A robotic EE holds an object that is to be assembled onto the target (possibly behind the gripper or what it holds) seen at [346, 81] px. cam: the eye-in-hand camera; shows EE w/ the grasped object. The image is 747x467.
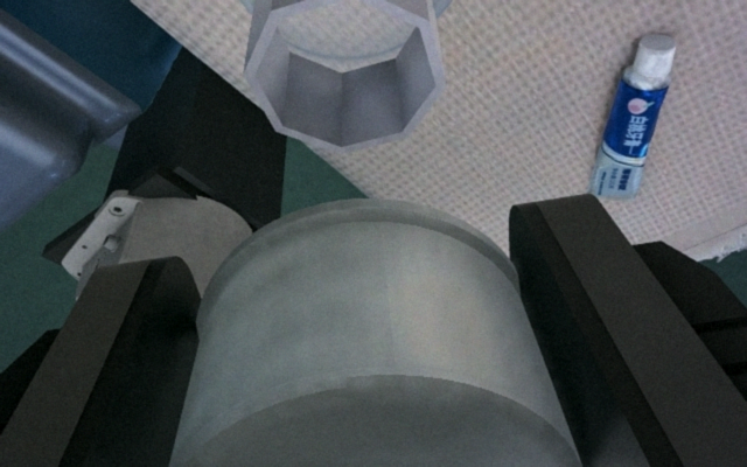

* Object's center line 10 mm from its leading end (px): (370, 415)

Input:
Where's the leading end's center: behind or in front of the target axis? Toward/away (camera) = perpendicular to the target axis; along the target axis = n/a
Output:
Behind
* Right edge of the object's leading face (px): (528, 334)
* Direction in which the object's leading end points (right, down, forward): [-0.05, -0.54, 0.84]

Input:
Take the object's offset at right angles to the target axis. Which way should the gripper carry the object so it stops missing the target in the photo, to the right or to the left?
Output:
It should carry it to the left.

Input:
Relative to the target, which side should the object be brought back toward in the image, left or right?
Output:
Left
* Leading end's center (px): (365, 340)
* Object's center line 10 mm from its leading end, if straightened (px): (368, 434)

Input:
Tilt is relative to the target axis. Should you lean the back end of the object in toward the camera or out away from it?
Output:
away

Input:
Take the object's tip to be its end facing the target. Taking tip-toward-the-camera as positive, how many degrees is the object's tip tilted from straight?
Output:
-18 degrees

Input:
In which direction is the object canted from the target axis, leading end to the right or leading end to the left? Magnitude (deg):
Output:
Left, 1°

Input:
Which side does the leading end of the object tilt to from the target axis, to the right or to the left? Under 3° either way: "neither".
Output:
neither
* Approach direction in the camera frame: [-0.03, -0.77, 0.63]
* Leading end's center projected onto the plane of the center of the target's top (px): (359, 112)
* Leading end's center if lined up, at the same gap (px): (348, 313)
